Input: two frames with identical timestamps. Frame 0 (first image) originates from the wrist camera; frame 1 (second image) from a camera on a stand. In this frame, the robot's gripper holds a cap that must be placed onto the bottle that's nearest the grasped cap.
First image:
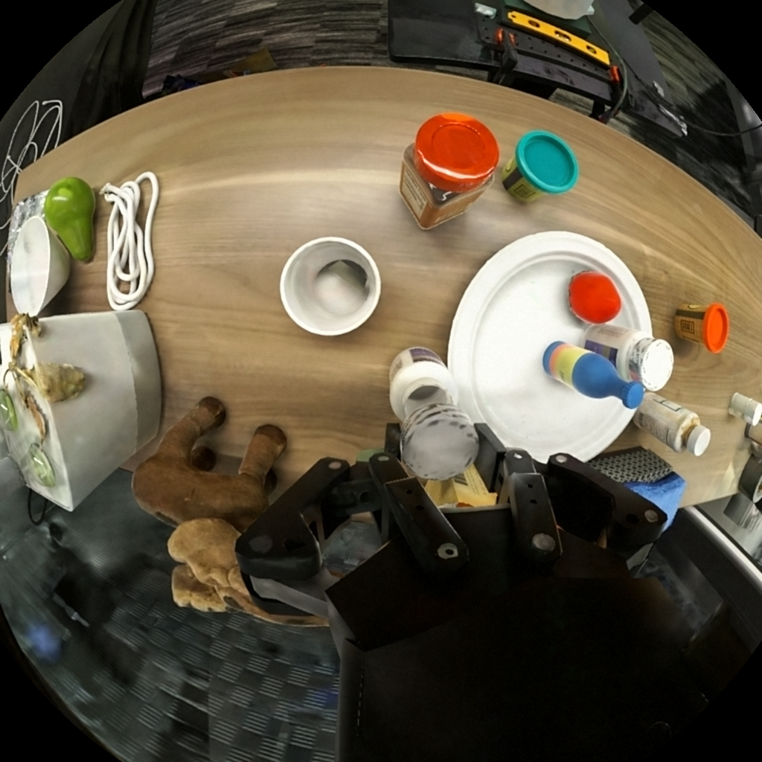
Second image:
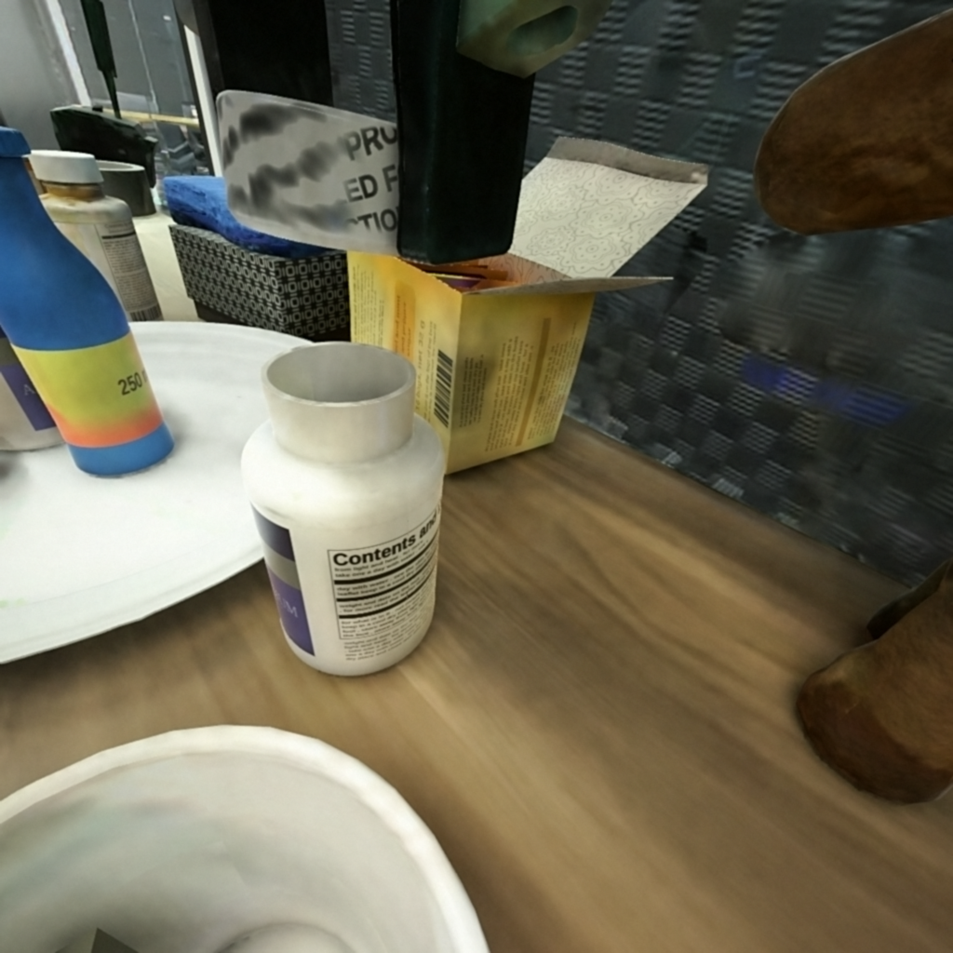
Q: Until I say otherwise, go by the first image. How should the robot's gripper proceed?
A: Tilt the cap's rear end 2° right and 6° closer to the camera, pivoting on its leading end. Move the cap 5 mm closer to the camera. Then guide it straight on.
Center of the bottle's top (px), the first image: [428, 408]
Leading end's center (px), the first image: [436, 433]
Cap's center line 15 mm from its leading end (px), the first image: [440, 448]
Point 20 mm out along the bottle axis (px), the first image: [432, 421]
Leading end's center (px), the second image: [347, 236]
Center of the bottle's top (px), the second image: [341, 369]
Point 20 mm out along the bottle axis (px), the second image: [332, 265]
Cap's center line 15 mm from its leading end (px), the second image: [348, 135]
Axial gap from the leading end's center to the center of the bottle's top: 24 mm
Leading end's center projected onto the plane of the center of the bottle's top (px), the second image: [355, 360]
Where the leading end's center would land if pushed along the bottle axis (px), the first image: [431, 416]

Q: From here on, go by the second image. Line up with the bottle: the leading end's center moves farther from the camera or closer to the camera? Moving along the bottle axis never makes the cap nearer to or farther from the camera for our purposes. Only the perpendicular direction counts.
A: Closer
